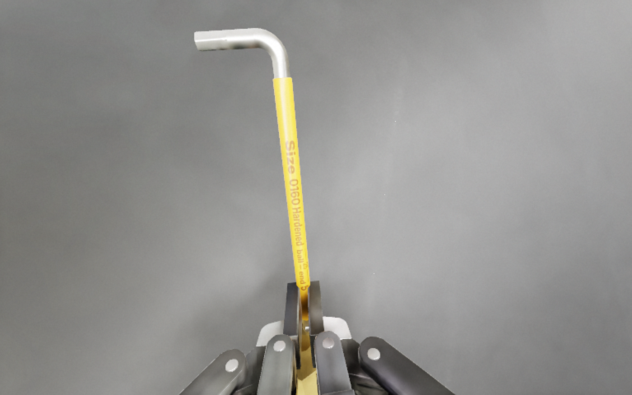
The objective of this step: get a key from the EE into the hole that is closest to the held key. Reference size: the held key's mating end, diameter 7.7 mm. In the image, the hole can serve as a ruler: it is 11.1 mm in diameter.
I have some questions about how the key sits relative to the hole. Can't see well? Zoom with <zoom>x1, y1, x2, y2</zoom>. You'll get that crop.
<zoom>260, 260, 360, 360</zoom>
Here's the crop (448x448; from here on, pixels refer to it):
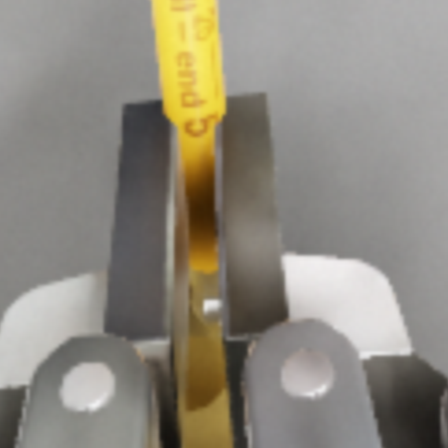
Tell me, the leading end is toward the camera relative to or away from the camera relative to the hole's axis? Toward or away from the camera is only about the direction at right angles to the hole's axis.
away
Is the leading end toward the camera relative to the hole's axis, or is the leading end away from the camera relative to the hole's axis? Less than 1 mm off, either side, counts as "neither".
away
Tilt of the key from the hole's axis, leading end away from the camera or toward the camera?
away
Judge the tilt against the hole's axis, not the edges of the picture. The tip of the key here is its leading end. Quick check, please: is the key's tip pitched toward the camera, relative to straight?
No
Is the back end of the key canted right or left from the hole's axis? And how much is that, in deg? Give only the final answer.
right, 4°
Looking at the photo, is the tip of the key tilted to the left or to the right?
To the left.
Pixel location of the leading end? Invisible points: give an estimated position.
[215, 310]
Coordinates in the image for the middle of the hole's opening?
[189, 373]
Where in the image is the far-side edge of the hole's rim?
[182, 337]
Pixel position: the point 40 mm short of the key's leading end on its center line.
[191, 79]
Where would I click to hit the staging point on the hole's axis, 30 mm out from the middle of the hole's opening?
[149, 200]
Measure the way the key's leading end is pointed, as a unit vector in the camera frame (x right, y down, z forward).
[0.06, 0.92, 0.39]
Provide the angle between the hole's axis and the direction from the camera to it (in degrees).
39°
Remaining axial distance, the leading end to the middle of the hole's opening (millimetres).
1.2 mm
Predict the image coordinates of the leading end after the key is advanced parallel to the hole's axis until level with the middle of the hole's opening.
[216, 317]
